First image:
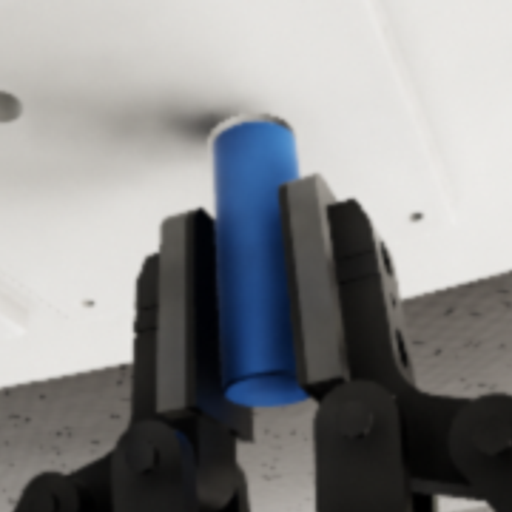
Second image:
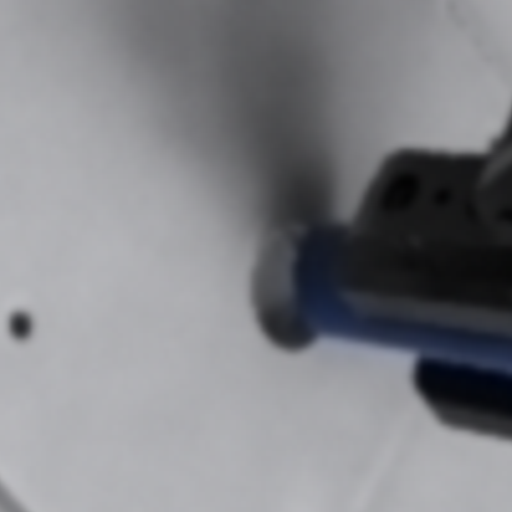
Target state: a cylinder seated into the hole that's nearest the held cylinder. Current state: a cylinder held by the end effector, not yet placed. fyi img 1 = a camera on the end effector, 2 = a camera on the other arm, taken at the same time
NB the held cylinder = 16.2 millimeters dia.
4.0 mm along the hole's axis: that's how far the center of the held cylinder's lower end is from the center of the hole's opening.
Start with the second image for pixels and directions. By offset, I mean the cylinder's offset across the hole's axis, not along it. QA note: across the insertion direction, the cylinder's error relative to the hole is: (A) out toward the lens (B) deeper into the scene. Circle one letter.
B
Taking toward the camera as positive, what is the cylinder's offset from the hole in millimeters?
-3.5 mm
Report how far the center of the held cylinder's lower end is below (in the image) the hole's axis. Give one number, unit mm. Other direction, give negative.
-1.9
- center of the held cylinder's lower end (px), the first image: (254, 145)
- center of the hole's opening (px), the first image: (251, 142)
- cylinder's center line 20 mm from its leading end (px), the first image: (261, 235)
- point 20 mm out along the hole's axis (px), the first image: (258, 228)
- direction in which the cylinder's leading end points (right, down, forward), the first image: [-0.05, -0.82, 0.57]
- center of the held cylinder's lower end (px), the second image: (328, 278)
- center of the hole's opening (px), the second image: (293, 287)
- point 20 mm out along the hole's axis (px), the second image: (389, 302)
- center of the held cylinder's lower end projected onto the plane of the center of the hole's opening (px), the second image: (310, 276)
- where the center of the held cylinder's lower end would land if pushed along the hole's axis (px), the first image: (252, 129)
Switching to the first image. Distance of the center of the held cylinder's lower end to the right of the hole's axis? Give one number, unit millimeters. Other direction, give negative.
0.5
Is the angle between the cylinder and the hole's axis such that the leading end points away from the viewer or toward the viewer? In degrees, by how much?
0°
